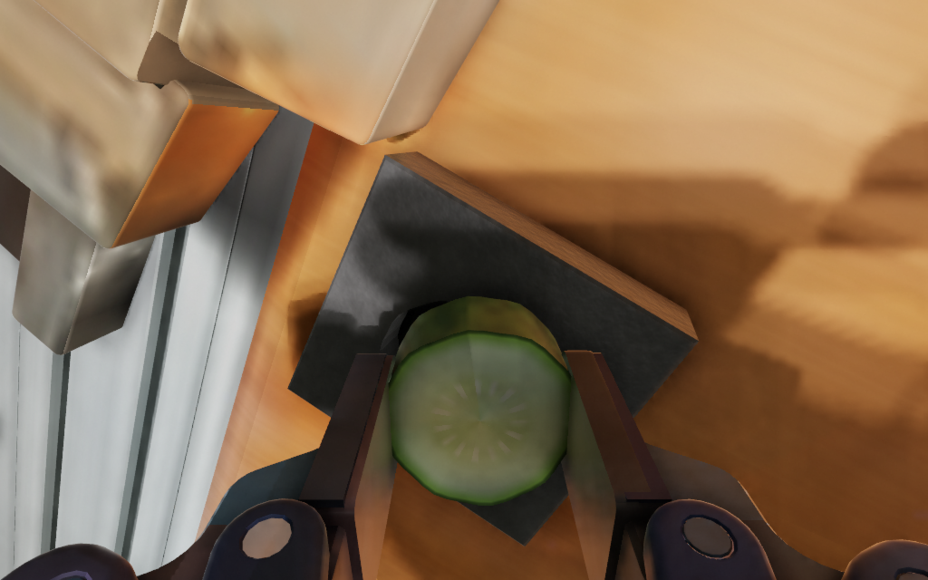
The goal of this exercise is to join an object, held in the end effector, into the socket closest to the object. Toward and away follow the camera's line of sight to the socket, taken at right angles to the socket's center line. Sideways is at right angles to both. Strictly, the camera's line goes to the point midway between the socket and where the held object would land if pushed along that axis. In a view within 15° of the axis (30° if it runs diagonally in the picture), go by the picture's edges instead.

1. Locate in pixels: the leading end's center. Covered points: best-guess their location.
[478, 372]
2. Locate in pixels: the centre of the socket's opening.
[453, 375]
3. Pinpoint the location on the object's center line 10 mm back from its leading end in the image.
[479, 394]
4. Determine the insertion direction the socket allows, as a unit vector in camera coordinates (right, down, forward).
[0.29, -0.30, 0.91]
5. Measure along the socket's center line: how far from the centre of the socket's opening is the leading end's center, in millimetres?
11.8 mm
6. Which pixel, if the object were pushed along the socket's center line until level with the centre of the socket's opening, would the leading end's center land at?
[490, 350]
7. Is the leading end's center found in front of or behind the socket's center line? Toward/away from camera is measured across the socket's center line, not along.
in front
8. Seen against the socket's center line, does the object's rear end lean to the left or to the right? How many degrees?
13° right
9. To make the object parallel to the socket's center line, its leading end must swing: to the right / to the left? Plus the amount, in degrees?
13° right
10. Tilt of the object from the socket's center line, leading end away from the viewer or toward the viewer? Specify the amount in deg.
9° away
